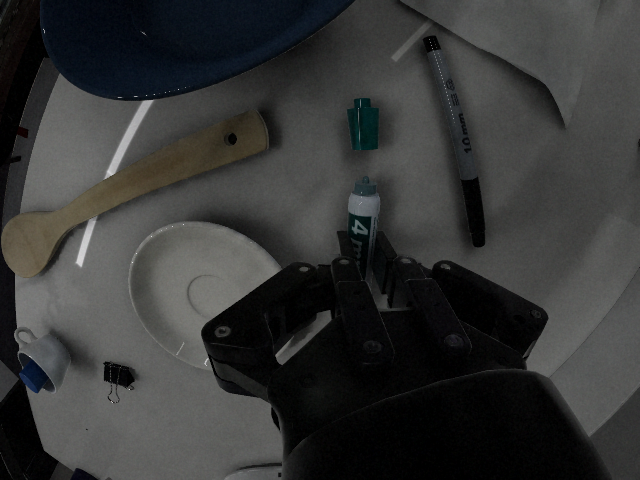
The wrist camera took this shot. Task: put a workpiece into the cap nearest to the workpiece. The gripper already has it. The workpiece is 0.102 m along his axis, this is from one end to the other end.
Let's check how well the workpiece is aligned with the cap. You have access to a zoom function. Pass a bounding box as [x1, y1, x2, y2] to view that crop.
[280, 130, 400, 250]
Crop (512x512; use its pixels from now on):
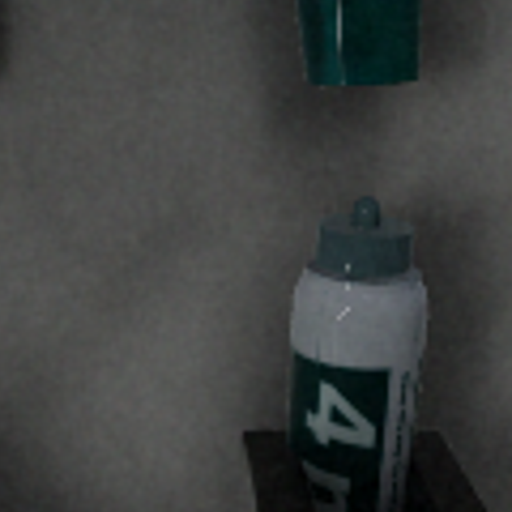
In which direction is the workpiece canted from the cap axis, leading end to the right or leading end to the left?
Right
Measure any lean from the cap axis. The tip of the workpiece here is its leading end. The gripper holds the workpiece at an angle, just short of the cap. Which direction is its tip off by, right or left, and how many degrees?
Right, 6 degrees
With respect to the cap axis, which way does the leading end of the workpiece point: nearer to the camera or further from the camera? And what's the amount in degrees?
Nearer, 2 degrees
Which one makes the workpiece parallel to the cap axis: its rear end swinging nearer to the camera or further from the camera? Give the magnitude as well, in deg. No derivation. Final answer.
Nearer, 2 degrees
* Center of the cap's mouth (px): (363, 81)
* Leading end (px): (367, 196)
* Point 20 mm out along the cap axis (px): (369, 232)
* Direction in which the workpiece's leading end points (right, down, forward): [0.02, -0.91, -0.42]
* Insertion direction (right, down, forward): [-0.08, -0.93, -0.37]
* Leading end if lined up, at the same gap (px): (368, 187)
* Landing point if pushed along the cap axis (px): (362, 85)
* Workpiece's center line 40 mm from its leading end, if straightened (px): (375, 490)
